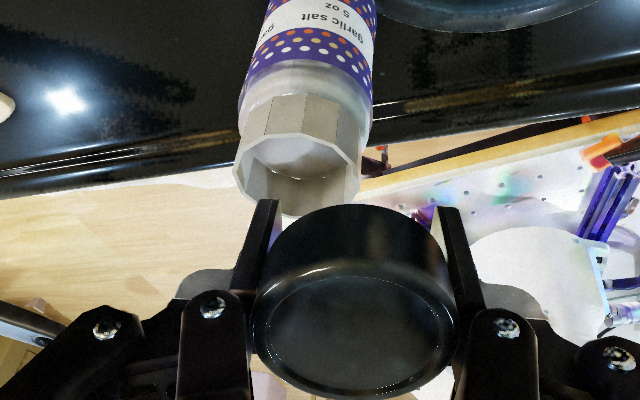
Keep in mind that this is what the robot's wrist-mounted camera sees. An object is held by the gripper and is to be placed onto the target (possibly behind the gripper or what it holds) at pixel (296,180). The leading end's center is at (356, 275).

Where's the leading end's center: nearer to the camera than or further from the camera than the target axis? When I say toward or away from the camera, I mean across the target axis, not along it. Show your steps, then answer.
Leading end at (356, 275), target at (296, 180)
Gap along the axis ≈ 32.9 mm
Pushed straight on, it lands at (360, 178)
Its miss has a component of 9.0 px nearer to the camera
Scale that way ≈ 2.22 px/mm
Offset = 9.0 / 2.22 = 4.1 mm
=> Nearer

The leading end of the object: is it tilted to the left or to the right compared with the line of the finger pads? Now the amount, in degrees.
0 degrees

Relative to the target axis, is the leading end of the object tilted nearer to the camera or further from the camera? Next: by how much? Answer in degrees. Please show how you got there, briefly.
If it were straight, the object would be seen about 60° from end-on
It's seen about 42° from end-on
Its rear end leans 60 - 42 = 18° nearer to the camera, so its leading end points further from the camera
=> 18 degrees further

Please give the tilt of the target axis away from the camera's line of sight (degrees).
49

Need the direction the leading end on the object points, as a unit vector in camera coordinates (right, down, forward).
[0.09, -0.54, 0.84]

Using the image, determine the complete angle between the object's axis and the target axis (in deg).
18
